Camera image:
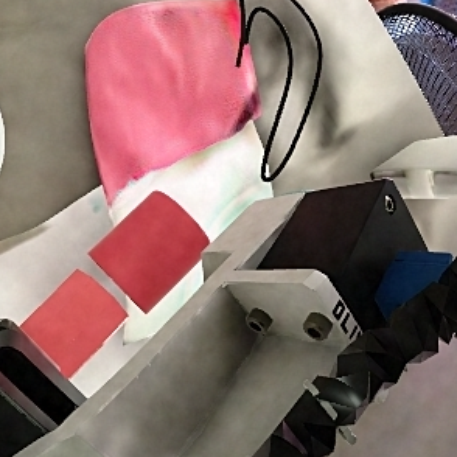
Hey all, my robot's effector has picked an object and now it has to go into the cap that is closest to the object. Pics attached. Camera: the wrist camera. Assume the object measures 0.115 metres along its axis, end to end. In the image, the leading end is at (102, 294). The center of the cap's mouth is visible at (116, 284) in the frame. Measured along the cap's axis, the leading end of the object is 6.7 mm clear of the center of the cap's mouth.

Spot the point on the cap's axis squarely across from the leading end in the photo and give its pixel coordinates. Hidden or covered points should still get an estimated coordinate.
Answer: (104, 295)
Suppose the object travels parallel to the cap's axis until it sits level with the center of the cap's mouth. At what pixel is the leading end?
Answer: (115, 282)
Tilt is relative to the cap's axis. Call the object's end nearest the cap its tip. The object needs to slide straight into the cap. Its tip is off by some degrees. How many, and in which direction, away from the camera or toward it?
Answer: 11 degrees, away from the camera.
